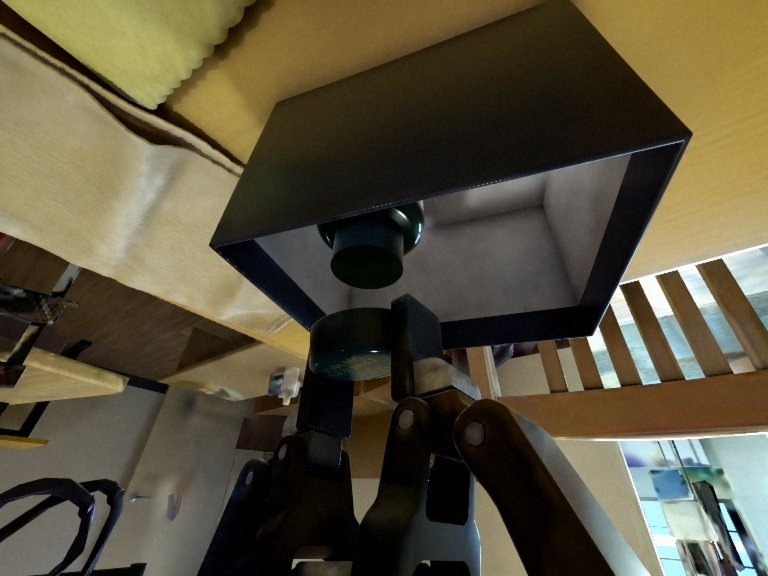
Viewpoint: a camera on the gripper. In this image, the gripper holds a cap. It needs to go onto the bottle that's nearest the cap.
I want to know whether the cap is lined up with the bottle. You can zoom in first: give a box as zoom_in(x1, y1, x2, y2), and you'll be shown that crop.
zoom_in(230, 170, 450, 390)
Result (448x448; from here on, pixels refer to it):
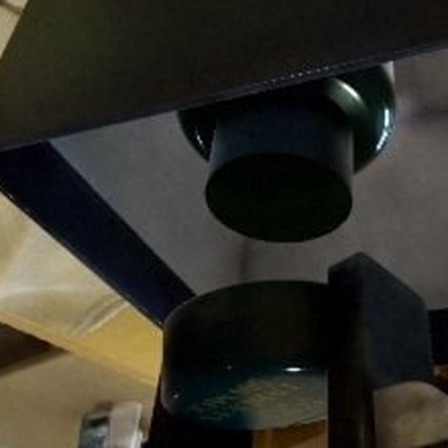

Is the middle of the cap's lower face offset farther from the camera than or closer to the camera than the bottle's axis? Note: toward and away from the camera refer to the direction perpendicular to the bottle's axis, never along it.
farther

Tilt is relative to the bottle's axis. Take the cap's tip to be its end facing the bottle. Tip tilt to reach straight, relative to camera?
4° away from the camera.

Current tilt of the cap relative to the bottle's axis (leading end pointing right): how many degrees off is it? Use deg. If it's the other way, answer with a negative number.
-9

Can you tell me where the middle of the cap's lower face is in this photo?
(267, 323)

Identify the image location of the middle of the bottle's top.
(278, 202)

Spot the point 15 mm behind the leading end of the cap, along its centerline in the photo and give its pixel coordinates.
(273, 400)

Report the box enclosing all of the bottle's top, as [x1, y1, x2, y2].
[204, 152, 352, 243]

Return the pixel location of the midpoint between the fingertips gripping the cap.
(287, 319)

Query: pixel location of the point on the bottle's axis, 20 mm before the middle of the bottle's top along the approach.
(271, 285)

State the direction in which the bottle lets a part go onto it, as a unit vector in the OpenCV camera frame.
[0.04, -0.83, 0.56]

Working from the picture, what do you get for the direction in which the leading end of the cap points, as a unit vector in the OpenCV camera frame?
[-0.11, -0.86, 0.49]

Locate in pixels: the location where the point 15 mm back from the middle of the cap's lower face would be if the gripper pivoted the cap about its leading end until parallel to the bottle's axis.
(261, 398)

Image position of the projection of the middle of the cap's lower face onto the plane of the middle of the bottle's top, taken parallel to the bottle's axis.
(276, 216)

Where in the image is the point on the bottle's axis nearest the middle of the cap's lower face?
(269, 310)

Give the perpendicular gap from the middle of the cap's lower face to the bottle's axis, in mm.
5 mm
